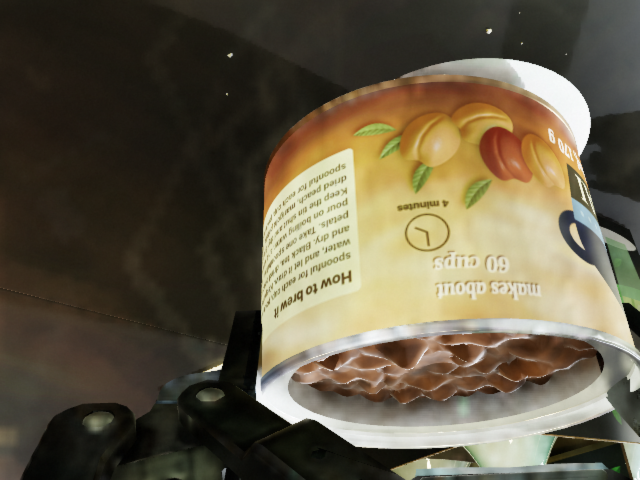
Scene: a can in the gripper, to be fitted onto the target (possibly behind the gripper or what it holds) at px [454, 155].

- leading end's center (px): (416, 185)
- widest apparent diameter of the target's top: 268 px
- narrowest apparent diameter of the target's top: 157 px
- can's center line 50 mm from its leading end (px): (437, 357)
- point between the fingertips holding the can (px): (422, 323)
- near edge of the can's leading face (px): (394, 78)
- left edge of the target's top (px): (328, 177)
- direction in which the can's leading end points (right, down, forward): [-0.02, -0.86, 0.52]
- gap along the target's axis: 7.3 mm
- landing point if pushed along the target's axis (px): (413, 164)

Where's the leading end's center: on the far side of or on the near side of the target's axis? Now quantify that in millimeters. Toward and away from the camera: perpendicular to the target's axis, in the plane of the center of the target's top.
far side, 1.1 mm

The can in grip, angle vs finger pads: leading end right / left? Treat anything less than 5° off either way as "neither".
neither

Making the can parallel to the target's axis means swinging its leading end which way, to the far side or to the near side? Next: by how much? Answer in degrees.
near side, 0.4°

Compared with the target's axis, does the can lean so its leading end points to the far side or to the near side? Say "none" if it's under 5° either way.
none
